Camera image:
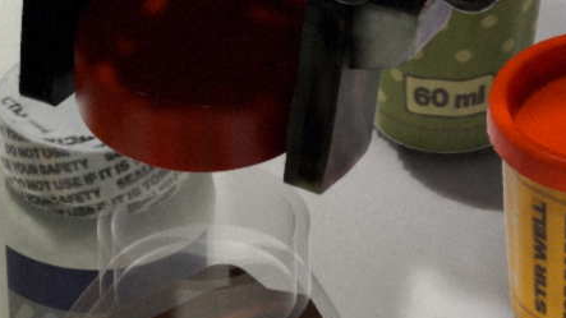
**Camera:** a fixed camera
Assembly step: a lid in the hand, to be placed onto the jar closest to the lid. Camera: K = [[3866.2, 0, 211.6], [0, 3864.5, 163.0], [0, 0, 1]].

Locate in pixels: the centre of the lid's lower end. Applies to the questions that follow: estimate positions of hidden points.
(202, 92)
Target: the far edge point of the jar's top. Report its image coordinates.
(201, 157)
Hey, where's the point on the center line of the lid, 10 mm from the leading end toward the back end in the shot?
(202, 47)
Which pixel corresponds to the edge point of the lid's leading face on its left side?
(74, 94)
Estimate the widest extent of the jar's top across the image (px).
213 px
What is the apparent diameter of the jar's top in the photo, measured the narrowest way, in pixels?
129 px
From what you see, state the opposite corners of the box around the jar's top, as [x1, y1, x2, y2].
[97, 159, 309, 288]
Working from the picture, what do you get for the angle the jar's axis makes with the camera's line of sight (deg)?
52.6 degrees
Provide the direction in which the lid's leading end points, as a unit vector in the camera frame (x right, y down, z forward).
[0.00, 0.77, 0.64]
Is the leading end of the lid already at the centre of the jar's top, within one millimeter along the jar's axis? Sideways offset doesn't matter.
No
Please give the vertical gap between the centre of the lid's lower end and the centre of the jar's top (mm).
28.6 mm
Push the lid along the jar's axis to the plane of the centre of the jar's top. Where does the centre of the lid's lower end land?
(205, 222)
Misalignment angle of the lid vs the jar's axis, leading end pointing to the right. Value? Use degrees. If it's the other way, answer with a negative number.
-1.3
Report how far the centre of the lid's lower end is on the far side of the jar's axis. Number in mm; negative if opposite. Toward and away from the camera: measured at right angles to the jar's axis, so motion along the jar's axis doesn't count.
-0.3
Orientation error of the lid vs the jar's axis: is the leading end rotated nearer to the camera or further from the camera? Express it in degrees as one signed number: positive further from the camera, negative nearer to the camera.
3.0
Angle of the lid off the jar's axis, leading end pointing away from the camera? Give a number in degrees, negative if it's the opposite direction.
3.0
